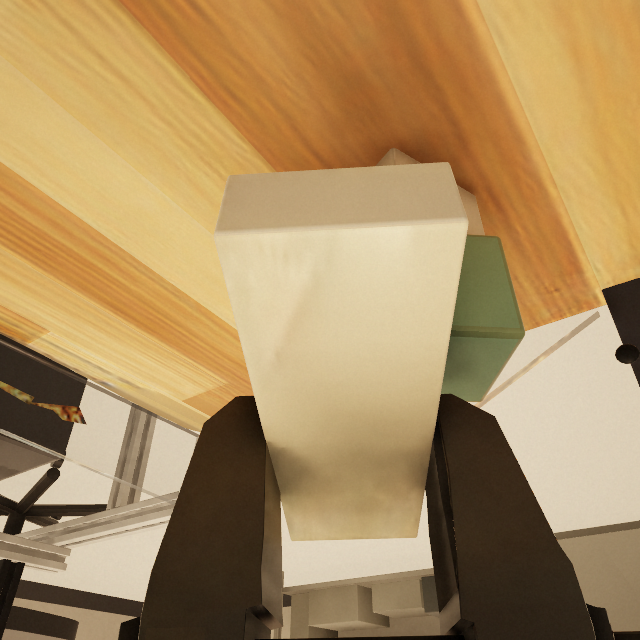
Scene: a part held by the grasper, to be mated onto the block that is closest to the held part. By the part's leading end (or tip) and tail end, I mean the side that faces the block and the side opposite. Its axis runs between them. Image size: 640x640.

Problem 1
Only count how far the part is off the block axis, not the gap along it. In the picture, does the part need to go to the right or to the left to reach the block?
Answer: It needs to go to the right.

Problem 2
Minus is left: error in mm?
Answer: -19.1 mm

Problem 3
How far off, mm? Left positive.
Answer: 19.1 mm

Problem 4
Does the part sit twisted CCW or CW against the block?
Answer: It sits twisted 7° CCW.

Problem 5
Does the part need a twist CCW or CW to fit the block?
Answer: It needs a 7° twist CW.

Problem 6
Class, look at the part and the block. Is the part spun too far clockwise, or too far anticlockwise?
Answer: anticlockwise

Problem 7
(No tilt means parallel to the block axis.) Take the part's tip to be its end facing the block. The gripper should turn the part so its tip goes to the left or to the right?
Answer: So the tip goes to the right.

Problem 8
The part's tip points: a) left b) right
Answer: a

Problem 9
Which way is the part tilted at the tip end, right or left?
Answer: Left

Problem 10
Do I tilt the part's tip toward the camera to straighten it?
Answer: Yes.

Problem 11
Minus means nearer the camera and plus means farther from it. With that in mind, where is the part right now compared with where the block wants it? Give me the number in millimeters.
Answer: -15.9 mm

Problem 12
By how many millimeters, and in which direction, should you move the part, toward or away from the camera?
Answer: 15.9 mm away from the camera
